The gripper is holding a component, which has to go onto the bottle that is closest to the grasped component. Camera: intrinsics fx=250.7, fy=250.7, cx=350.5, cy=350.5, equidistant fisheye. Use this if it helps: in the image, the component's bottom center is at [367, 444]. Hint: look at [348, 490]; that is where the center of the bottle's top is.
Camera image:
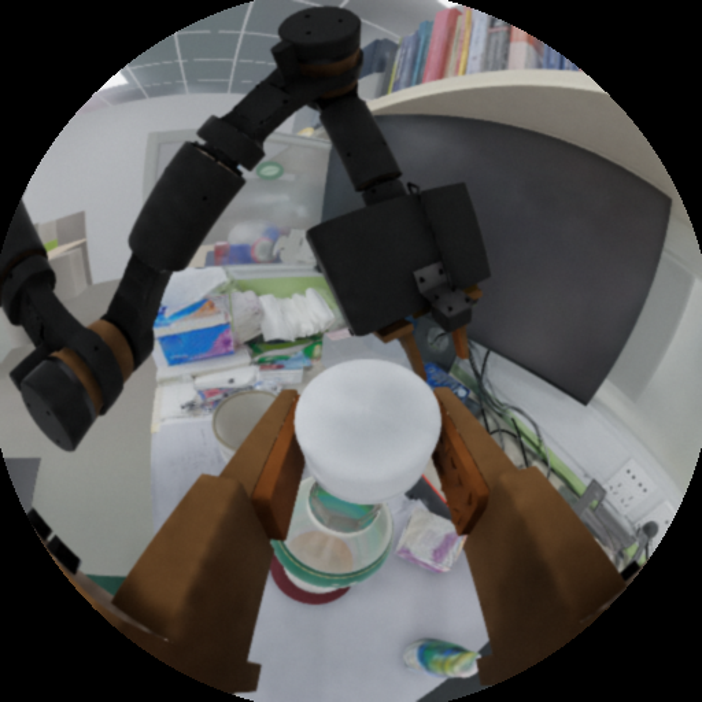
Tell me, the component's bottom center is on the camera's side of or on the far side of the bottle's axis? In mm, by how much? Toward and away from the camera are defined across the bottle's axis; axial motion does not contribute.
Camera's side, 2 mm
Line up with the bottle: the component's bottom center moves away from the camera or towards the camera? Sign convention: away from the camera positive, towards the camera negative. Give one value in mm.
+2
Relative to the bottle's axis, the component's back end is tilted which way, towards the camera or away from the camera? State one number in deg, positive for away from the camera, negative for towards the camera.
-14
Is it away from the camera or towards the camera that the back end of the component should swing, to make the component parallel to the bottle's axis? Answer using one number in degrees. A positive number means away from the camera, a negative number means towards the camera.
+14
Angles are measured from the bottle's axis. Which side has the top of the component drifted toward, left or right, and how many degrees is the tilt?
Left, 8°
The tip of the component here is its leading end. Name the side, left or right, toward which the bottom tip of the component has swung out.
right
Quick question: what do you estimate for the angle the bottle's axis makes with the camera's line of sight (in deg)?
27°
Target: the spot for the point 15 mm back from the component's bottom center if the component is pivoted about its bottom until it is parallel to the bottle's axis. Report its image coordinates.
[382, 401]
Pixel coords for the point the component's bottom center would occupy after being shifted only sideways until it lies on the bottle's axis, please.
[368, 439]
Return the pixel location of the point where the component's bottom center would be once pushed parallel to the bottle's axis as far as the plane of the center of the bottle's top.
[347, 494]
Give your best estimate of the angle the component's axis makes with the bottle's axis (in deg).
16°
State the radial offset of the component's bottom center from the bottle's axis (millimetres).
2 mm
